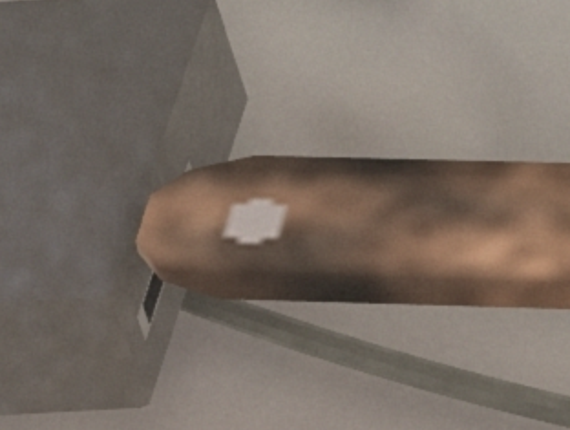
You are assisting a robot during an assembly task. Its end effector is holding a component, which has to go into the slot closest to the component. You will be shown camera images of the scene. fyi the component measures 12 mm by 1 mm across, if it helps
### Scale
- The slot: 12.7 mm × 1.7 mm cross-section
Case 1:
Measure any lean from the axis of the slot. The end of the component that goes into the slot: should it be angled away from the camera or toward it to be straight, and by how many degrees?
Away from the camera, 4°

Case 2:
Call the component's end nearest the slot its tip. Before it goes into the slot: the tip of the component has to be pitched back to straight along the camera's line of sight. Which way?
Away from the lens

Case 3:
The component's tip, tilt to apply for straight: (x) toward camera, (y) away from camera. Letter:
y

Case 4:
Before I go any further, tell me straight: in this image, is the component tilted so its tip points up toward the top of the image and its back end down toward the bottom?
Yes

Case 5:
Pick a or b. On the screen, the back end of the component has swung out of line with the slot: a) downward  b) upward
a

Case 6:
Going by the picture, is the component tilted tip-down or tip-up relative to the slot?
tip-up

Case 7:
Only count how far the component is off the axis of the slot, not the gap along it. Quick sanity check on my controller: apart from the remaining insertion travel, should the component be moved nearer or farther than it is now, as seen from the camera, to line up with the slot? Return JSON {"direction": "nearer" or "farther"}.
{"direction": "farther"}

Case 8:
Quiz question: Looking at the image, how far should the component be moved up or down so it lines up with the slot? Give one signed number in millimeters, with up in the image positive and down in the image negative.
-2 mm

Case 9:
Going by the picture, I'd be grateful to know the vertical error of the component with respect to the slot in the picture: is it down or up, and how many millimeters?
Up, 2 mm

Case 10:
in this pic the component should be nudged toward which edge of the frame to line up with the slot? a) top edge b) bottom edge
b
